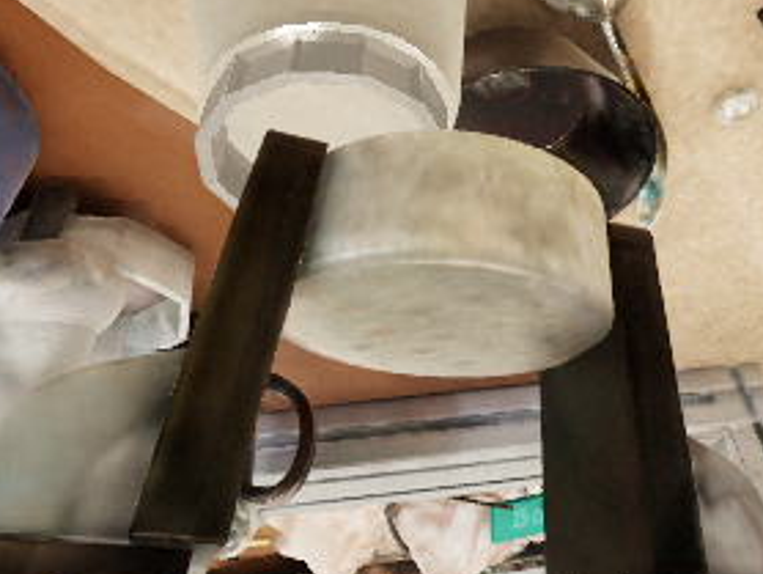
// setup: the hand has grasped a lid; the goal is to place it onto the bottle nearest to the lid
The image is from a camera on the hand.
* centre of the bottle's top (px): (327, 165)
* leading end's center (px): (448, 212)
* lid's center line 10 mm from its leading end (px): (442, 285)
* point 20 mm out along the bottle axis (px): (315, 293)
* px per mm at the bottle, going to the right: 7.2
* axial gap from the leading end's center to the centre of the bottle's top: 9.6 mm
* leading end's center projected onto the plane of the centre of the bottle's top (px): (443, 158)
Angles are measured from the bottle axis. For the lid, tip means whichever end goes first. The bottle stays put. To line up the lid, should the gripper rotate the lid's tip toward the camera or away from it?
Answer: Rotate the tip 9.6° away from the camera.
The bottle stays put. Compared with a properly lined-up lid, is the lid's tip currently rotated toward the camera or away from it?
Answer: The tip is rotated 9.6° toward the camera.
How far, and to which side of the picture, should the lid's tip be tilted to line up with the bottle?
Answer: 8.2° to the left
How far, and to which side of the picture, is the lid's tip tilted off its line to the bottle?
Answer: 8.2° to the right
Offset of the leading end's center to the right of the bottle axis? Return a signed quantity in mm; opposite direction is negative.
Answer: 16.6
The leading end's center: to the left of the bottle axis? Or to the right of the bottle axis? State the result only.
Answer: right
